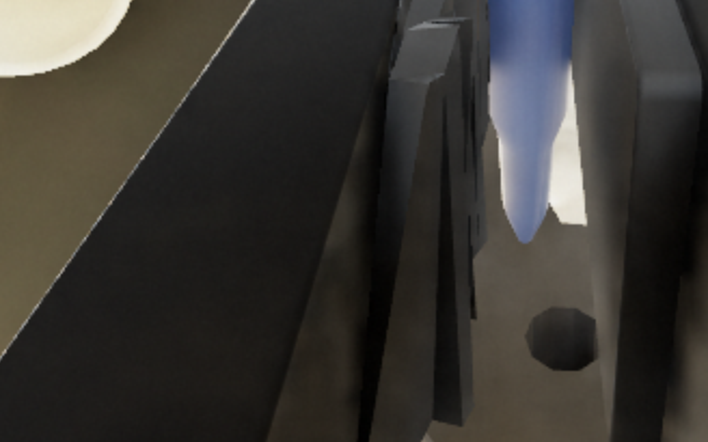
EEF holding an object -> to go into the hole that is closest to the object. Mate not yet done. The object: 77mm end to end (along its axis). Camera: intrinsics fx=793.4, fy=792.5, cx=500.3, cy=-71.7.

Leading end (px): x=525, y=236
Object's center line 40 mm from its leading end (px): x=529, y=18
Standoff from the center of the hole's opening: 21.6 mm
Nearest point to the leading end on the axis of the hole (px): x=567, y=222
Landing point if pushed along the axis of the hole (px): x=524, y=354

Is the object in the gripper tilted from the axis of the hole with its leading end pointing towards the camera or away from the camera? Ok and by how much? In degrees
Away, 15°

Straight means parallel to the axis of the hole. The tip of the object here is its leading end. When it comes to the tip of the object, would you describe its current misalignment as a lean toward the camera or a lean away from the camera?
Away

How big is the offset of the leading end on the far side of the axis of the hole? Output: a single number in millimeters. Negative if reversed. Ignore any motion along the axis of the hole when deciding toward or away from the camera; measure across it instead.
-3.2

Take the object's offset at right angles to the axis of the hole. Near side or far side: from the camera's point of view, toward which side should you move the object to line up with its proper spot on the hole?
Far side
